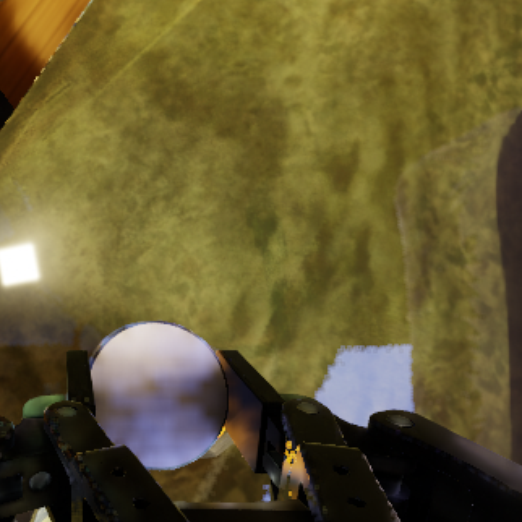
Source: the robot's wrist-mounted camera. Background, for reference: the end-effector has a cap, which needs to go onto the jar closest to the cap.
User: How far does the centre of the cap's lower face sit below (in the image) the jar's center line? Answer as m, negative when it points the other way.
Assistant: -0.003

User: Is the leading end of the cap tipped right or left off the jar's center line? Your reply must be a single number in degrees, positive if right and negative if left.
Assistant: 3

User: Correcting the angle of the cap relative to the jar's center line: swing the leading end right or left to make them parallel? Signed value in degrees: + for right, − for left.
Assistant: -3
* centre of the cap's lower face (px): (150, 390)
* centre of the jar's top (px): (192, 399)
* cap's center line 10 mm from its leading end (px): (154, 391)
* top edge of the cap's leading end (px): (147, 321)
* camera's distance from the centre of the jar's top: 17.6 cm
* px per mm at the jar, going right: 3.0
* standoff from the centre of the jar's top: 0.003 m
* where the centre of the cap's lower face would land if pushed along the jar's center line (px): (148, 390)
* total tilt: 3°
